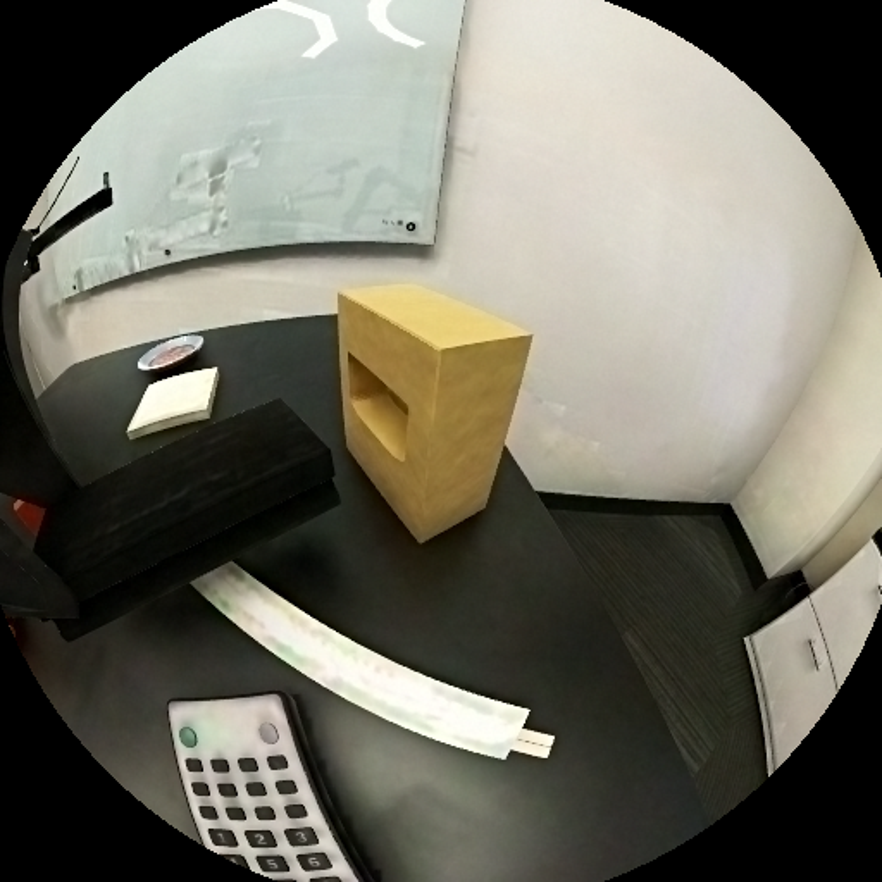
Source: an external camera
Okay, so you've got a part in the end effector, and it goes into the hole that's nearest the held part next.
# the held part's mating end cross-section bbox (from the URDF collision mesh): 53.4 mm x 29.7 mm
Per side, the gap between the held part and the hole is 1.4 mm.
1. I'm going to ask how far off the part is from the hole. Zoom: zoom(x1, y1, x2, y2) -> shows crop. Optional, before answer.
zoom(0, 120, 480, 600)
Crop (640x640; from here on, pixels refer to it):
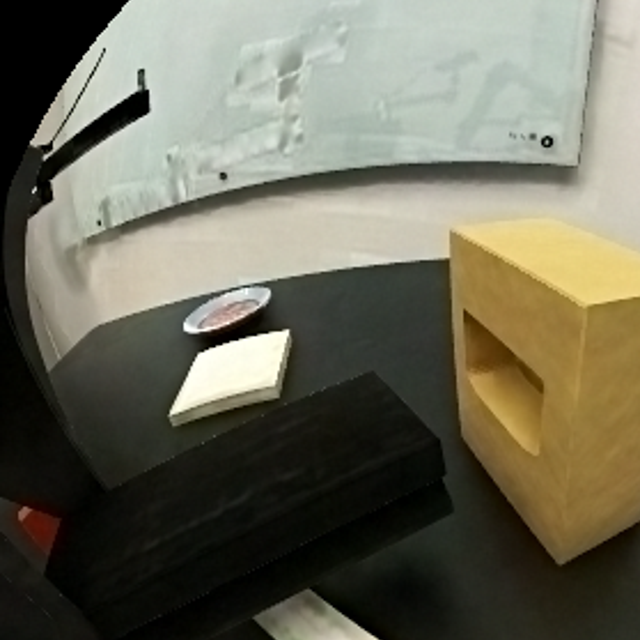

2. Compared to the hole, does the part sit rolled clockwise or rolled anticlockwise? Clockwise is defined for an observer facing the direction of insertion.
anticlockwise

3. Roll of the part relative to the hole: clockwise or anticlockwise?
anticlockwise

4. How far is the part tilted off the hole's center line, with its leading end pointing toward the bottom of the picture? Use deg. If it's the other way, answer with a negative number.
-4

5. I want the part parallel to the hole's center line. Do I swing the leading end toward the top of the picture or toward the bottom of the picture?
down

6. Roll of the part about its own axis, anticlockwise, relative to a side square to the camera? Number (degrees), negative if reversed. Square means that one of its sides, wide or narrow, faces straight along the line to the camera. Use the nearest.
-34

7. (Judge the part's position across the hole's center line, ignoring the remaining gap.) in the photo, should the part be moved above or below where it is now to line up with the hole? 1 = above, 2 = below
1

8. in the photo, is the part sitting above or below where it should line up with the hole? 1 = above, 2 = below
2

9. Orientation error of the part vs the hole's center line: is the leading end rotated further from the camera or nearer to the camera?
further

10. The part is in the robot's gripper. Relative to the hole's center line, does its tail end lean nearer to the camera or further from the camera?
nearer
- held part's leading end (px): (411, 438)
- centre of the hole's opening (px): (497, 380)
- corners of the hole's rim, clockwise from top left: (463, 307), (543, 379), (539, 467), (466, 381)
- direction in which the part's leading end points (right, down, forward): [0.72, -0.36, 0.59]
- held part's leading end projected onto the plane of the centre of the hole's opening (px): (506, 406)
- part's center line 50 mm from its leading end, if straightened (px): (261, 493)
